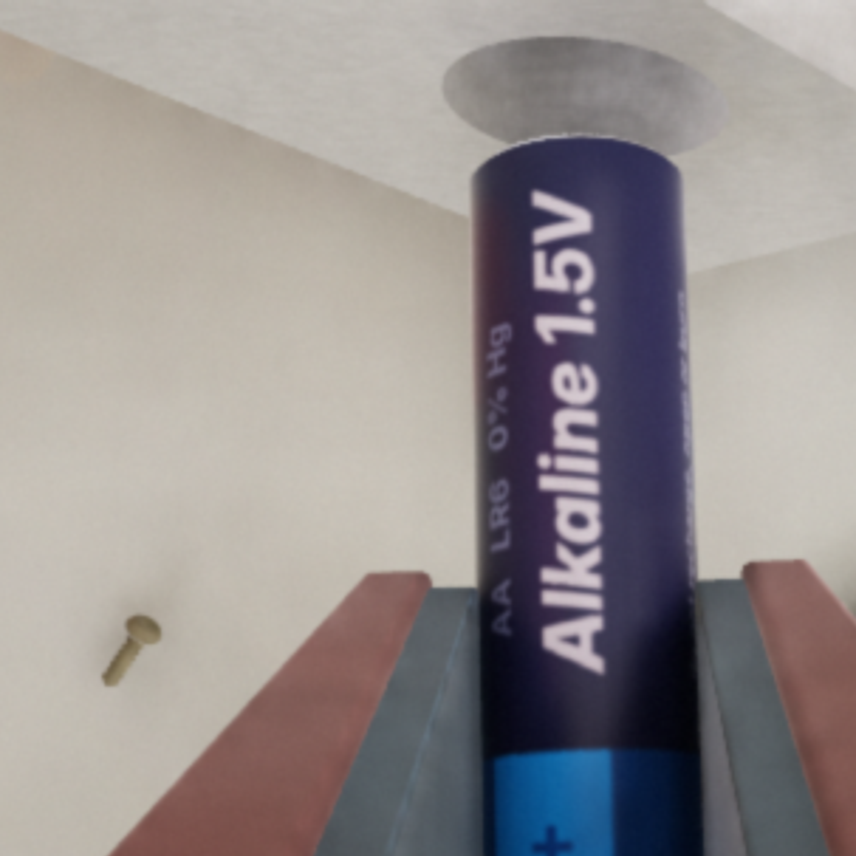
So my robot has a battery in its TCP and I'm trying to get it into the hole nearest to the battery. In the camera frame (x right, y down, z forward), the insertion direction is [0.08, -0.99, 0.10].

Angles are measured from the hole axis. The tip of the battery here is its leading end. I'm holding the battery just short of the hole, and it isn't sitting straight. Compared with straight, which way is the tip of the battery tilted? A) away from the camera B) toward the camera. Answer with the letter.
A
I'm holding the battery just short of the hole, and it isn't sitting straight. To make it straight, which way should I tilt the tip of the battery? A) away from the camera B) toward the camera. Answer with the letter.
B
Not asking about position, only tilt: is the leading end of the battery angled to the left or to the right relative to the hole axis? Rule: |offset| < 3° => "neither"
Left
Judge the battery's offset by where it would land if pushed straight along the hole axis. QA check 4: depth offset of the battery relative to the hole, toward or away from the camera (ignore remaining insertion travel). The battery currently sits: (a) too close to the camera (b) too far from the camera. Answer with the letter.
b
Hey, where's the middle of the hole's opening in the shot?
(585, 103)
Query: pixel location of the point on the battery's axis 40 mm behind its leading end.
(592, 789)
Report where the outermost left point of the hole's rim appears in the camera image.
(441, 88)
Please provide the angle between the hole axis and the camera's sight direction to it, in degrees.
66°
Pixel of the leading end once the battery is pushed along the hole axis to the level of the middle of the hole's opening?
(582, 114)
